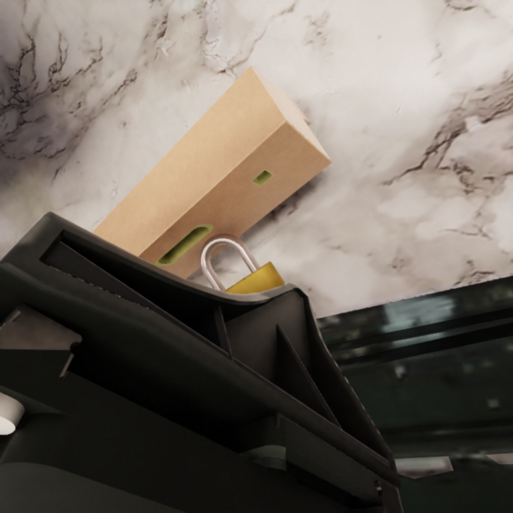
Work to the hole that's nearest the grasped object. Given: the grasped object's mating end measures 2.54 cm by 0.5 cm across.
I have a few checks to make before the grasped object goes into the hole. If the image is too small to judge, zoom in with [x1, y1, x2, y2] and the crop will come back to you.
[110, 170, 280, 340]
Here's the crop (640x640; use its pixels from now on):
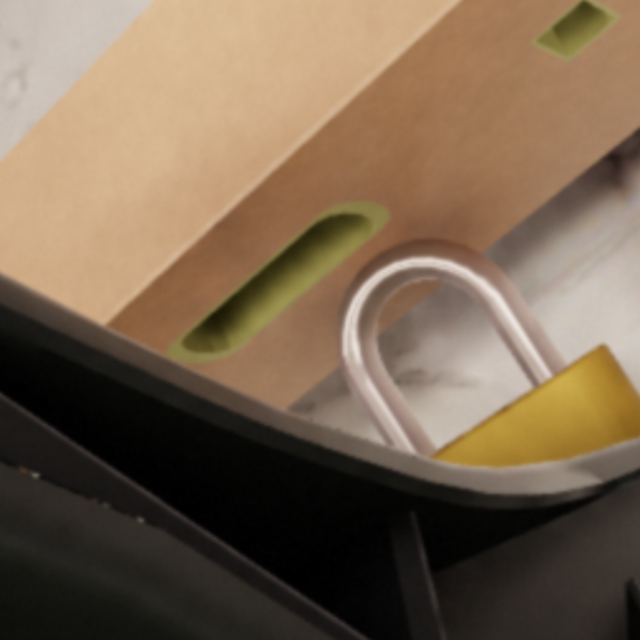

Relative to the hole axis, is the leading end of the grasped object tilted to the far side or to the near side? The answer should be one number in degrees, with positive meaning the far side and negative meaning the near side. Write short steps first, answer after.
If it were straight, the grasped object would be seen about 63° from end-on
It's seen about 83° from end-on
Its back end leans 83 - 63 = 20° to the far side, so its leading end points to the near side
Answer: -20

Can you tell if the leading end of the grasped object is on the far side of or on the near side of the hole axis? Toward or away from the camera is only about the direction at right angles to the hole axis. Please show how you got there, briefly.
Leading end at (376, 255), hole at (276, 286)
Gap along the axis ≈ 0.2 mm
Pushed straight in, it lands at (375, 253)
Its miss has a component of 8.9 px to the far side
Scale that way ≈ 3.73 px/mm
Offset = 8.9 / 3.73 = 2.4 mm
Answer: Far side

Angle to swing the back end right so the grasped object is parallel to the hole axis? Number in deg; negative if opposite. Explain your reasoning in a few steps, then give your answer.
Leading end at (376, 255)
30 mm back along its center line: (510, 458)
If it were straight, that would be at (474, 467)
The difference has a component of 40.6 px right
At about 8.42 px/mm, that's 40.6 / 8.42 = 4.8 mm
Its back end leans asin(4.8 / 30) = 9° that way, so its leading end points left
Answer: -9

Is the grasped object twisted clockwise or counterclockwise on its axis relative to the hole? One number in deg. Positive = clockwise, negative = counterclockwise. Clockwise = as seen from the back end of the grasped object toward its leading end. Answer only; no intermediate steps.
7

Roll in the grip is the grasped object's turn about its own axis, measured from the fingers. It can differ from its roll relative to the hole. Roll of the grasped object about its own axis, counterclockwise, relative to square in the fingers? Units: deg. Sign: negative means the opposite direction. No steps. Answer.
-9

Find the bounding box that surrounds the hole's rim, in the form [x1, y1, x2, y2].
[184, 213, 372, 352]

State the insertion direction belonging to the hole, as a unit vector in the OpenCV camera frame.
[-0.43, -0.83, 0.35]

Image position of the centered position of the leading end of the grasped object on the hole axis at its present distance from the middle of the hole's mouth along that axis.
(277, 287)
